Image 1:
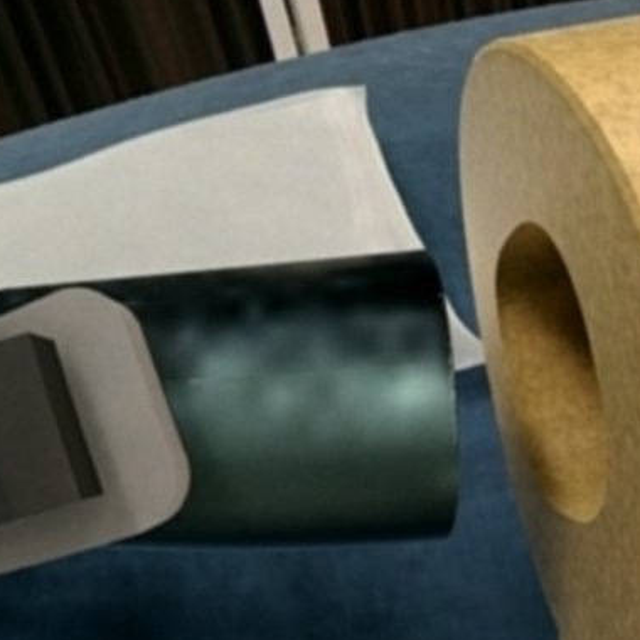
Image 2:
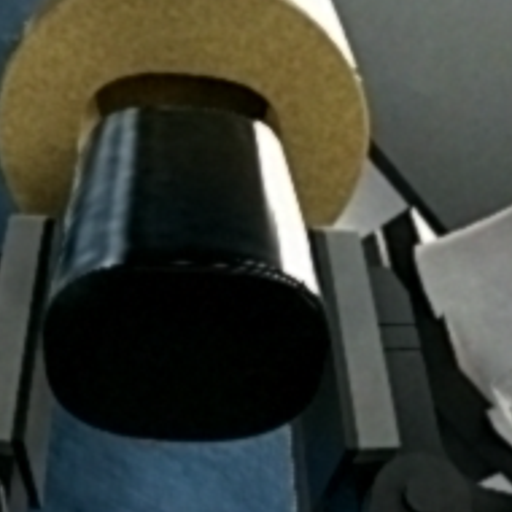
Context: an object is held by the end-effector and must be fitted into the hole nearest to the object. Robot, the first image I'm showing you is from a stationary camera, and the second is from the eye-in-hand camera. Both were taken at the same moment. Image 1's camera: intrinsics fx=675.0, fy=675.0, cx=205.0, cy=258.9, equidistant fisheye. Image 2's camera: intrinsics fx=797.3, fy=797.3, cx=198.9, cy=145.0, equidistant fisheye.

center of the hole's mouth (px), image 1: [541, 374]
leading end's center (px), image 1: [432, 395]
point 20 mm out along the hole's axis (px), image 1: [375, 412]
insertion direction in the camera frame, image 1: [0.96, -0.21, -0.20]
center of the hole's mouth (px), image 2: [179, 150]
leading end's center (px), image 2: [180, 186]
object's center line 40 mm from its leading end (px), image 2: [184, 319]
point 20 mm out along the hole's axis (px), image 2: [176, 210]
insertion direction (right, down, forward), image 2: [0.01, -0.52, 0.85]
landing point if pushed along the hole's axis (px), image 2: [182, 148]
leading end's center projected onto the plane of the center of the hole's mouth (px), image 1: [541, 370]

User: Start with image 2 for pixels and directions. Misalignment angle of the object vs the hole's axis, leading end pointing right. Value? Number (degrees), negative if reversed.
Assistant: -2

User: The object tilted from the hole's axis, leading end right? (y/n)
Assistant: no

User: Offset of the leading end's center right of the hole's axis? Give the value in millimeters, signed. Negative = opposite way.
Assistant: 0.4

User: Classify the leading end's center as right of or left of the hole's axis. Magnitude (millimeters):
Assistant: right, 0.4 mm

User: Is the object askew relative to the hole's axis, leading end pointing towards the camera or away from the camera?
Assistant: away

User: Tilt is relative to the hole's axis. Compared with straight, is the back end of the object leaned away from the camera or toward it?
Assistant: Toward the camera

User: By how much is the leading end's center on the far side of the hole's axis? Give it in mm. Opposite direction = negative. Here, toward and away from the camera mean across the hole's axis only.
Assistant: -0.5

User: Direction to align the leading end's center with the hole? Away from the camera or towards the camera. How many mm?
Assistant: away, 0.5 mm

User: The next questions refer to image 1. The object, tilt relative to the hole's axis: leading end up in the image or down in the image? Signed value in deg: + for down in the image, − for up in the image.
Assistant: 7

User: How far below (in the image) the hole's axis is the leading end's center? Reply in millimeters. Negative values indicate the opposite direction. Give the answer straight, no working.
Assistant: -0.5

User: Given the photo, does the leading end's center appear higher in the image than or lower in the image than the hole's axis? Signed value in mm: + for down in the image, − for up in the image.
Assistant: -0.5
